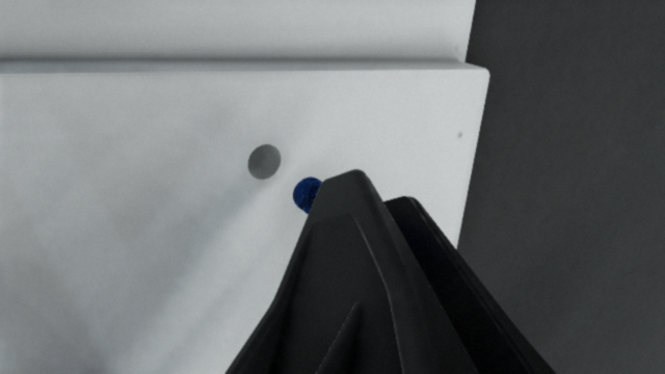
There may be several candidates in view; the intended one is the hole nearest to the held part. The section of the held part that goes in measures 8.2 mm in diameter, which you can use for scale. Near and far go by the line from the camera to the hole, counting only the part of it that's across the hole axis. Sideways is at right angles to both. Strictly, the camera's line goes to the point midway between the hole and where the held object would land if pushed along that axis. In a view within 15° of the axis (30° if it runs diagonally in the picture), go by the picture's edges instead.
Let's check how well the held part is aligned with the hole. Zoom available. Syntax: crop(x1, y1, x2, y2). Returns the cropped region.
crop(220, 120, 340, 240)
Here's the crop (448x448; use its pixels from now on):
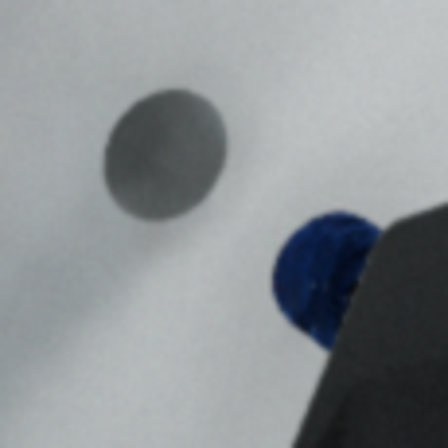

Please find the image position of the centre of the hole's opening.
(167, 156)

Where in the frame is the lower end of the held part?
(327, 270)

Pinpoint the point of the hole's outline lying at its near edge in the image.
(118, 123)

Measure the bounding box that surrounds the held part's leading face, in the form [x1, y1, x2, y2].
[267, 207, 385, 332]

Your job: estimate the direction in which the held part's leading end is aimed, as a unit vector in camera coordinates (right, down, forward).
[-0.46, -0.28, 0.85]

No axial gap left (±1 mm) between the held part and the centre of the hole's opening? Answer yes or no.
no

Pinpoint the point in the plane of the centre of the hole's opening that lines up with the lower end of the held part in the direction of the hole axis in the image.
(216, 195)

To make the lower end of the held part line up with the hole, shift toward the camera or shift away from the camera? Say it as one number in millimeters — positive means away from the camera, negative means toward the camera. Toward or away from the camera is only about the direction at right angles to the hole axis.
-5.1

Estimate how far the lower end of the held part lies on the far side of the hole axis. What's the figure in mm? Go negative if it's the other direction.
5.1

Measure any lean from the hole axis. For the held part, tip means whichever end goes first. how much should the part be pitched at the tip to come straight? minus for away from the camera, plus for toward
+8°

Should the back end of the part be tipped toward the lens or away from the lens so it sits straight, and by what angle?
Away from the lens, 8°
